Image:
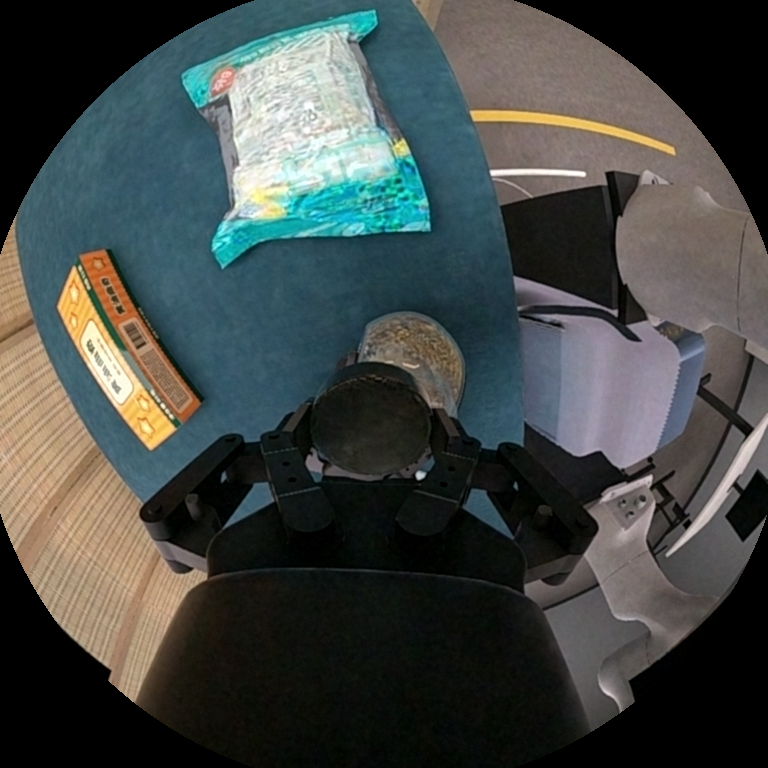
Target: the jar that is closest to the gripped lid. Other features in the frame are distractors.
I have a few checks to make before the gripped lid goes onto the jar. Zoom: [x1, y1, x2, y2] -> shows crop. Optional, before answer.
[160, 230, 480, 550]
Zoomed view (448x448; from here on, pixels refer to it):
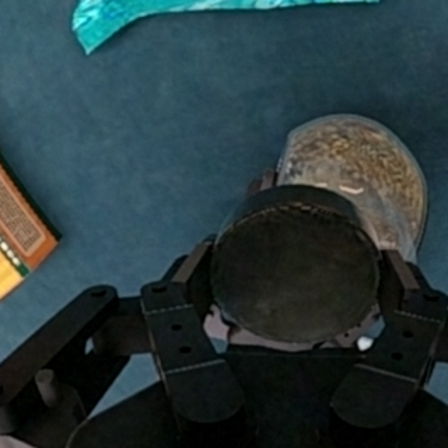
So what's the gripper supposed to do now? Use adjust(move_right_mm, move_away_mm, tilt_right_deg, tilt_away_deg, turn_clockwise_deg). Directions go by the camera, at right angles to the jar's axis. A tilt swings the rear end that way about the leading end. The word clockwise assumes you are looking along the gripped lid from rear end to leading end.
adjust(20.0, 11.0, 1, 0, 0)
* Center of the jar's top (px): x=347, y=269
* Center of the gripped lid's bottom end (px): x=297, y=257
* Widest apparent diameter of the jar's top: 141 px
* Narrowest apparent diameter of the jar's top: 114 px
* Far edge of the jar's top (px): x=348, y=321
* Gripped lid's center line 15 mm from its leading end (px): x=296, y=280
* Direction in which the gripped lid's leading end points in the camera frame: [-0.01, -0.47, 0.88]
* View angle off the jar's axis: 36°
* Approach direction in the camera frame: [-0.02, -0.46, 0.89]
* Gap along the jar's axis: 4.8 mm
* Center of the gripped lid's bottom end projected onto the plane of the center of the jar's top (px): x=297, y=251
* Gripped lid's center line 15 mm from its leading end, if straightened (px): x=296, y=280
